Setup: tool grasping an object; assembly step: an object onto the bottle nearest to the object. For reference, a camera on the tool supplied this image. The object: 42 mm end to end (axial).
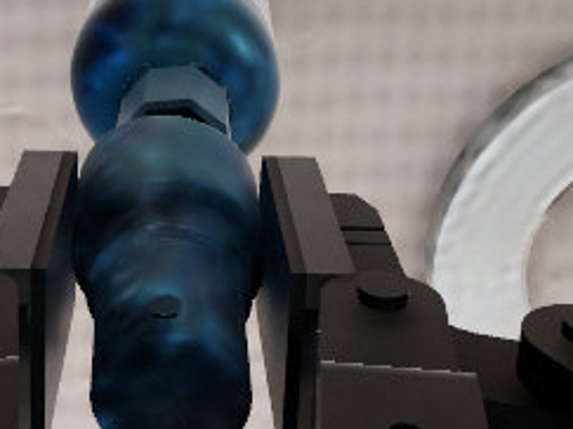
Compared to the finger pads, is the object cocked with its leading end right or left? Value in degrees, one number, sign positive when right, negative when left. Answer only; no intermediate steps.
0

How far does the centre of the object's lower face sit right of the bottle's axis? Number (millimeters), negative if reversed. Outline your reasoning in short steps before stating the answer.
Leading end at (168, 189), bottle at (173, 154)
Gap along the axis ≈ 23.3 mm
Pushed straight on, it lands at (171, 127)
Its miss has a component of 2.9 px left
Scale that way ≈ 6.42 px/mm
Offset = 2.9 / 6.42 = 0.5 mm
Answer: -0.5

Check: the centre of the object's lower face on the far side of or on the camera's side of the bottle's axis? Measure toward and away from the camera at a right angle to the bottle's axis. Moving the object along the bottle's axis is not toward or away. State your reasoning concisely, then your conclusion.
Leading end at (168, 189), bottle at (173, 154)
Gap along the axis ≈ 23.3 mm
Pushed straight on, it lands at (171, 127)
Its miss has a component of 27.2 px towards the camera
Scale that way ≈ 5.96 px/mm
Offset = 27.2 / 5.96 = 4.6 mm
Answer: Camera's side

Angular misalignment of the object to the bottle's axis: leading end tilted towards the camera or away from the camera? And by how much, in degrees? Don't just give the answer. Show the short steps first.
Leading end at (168, 189)
30 mm back along its center line: (163, 330)
If it were straight, that would be at (161, 300)
The difference has a component of 30.7 px away from the camera
At about 7.81 px/mm, that's 30.7 / 7.81 = 3.9 mm
Its tail end leans asin(3.9 / 30) = 7° that way, so its leading end points towards the camera
Answer: 7° towards

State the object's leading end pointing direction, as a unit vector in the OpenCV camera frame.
[-0.03, -0.41, 0.91]

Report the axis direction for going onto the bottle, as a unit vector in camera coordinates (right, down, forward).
[-0.03, -0.29, 0.96]
